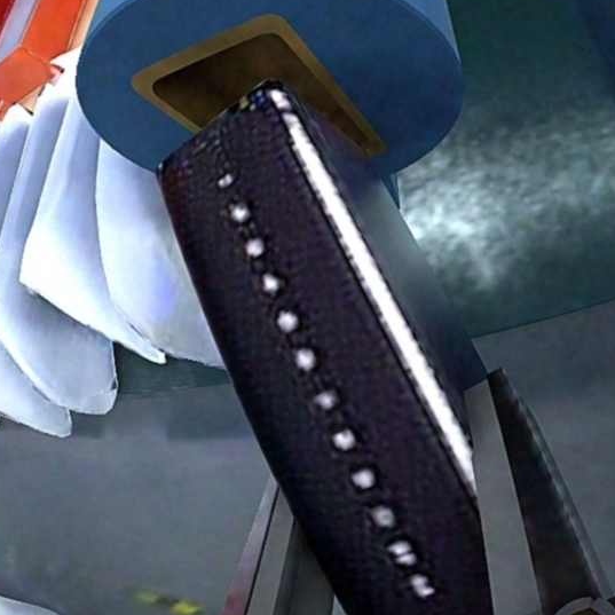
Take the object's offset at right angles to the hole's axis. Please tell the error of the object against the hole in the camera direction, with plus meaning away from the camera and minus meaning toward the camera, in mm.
+3.0 mm
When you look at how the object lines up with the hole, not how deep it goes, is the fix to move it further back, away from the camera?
No
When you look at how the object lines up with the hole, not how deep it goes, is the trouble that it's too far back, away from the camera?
Yes
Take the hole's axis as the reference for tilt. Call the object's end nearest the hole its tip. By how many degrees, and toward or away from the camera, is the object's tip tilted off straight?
4.2 degrees, away from the camera.
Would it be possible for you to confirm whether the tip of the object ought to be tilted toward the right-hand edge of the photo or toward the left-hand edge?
It ought to be tilted toward the right-hand edge.
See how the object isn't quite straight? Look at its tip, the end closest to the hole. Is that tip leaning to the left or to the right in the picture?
Left
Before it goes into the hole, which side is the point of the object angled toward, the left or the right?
It's angled toward the left.
